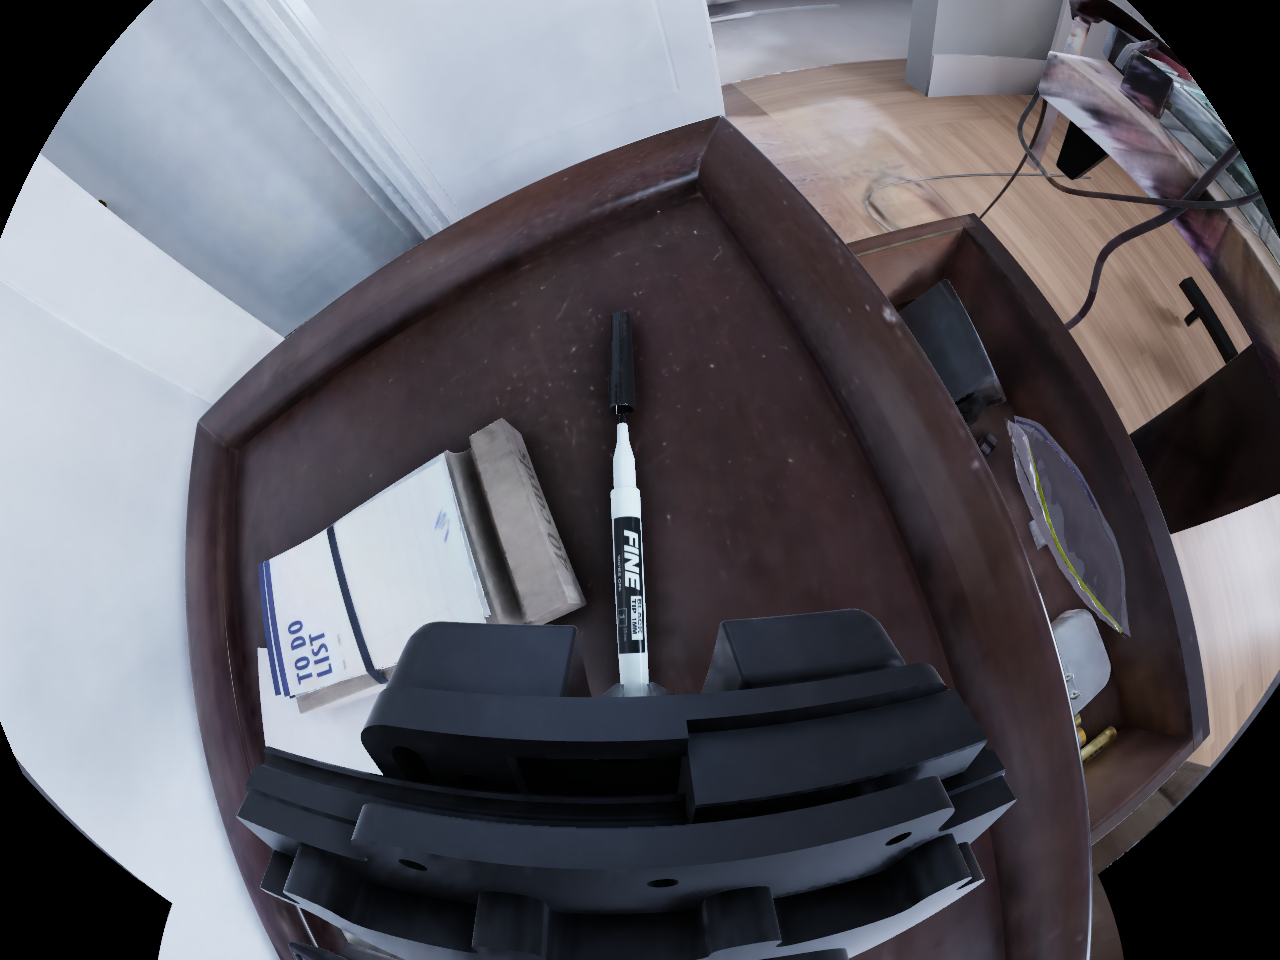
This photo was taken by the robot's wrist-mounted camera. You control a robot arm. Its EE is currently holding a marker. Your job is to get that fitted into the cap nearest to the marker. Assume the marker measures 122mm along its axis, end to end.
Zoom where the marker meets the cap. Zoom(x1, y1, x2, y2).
zoom(570, 380, 670, 480)
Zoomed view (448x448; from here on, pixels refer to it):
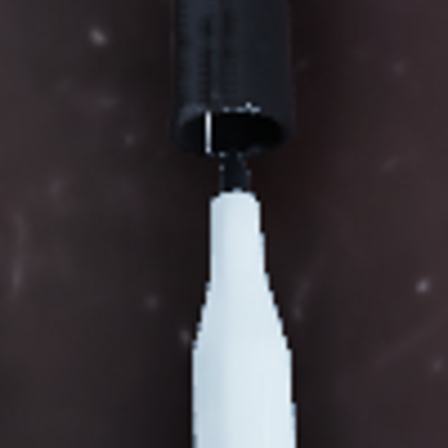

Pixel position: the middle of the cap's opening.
(231, 135)

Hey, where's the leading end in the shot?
(232, 149)

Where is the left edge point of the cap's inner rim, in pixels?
(180, 135)

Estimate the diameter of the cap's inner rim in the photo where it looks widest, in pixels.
101

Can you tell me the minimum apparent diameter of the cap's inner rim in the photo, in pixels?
42

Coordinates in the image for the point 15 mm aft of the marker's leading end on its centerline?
(239, 300)

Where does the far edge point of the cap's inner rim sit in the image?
(231, 156)

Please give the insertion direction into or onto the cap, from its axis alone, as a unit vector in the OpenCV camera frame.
[-0.03, -0.96, 0.28]

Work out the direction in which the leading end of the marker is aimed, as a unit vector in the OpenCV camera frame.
[-0.05, -0.93, 0.35]

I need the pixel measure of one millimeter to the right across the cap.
11.2

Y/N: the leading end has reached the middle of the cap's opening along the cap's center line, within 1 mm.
Yes

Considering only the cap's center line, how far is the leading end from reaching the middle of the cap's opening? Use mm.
1 mm

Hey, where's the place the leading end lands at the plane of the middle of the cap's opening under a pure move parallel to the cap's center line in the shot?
(232, 143)

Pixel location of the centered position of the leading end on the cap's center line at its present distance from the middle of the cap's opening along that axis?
(231, 140)

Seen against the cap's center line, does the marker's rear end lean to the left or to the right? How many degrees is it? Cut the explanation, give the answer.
1.4 degrees right

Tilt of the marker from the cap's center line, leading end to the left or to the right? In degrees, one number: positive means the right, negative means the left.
-1.4

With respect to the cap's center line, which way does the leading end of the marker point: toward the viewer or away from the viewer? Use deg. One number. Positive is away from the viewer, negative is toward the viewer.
4.3

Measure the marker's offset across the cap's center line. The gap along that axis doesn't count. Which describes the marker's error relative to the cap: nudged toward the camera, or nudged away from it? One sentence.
It's nudged away from the camera.

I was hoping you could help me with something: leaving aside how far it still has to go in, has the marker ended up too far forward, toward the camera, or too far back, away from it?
back
